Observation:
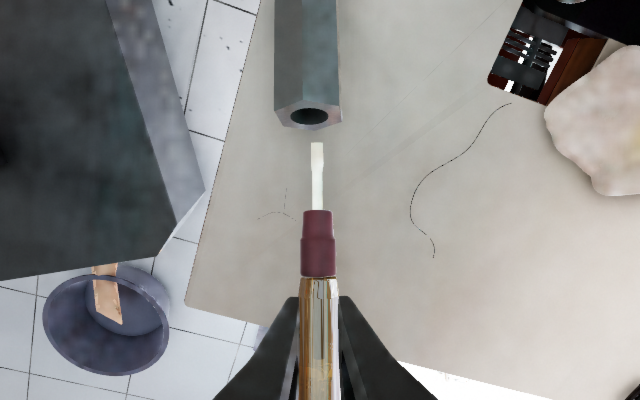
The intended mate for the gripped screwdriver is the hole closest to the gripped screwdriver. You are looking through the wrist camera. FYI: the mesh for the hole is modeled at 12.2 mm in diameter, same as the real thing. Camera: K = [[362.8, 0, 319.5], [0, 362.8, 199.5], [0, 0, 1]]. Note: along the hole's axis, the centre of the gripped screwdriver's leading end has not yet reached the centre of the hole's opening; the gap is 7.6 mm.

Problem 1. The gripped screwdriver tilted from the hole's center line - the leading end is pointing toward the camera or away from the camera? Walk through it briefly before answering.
If it were straight, the gripped screwdriver would be seen about 69° from end-on
It's seen about 73° from end-on
Its back end leans 73 - 69 = 4° away from the camera, so its leading end points toward the camera
Final answer: Toward
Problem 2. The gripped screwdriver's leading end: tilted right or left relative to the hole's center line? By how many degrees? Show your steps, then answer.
Leading end at (316, 142)
50 mm back along its center line: (318, 302)
If it were straight, that would be at (320, 304)
The difference has a component of 1.4 px left
At about 3.36 px/mm, that's 1.4 / 3.36 = 0.4 mm
Its back end leans asin(0.4 / 50) = 0° that way
Final answer: 0°
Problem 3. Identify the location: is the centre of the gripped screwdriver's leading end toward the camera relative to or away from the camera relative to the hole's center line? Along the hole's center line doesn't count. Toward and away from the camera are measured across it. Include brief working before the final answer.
Leading end at (316, 142), hole at (309, 116)
Gap along the axis ≈ 7.6 mm
Pushed straight in, it lands at (316, 120)
Its miss has a component of 4.2 px away from the camera
Scale that way ≈ 1.33 px/mm
Offset = 4.2 / 1.33 = 3.2 mm
Final answer: Away
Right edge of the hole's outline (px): (328, 116)
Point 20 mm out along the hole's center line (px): (310, 177)
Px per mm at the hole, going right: 3.2
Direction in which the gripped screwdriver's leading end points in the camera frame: [-0.01, -0.99, 0.13]
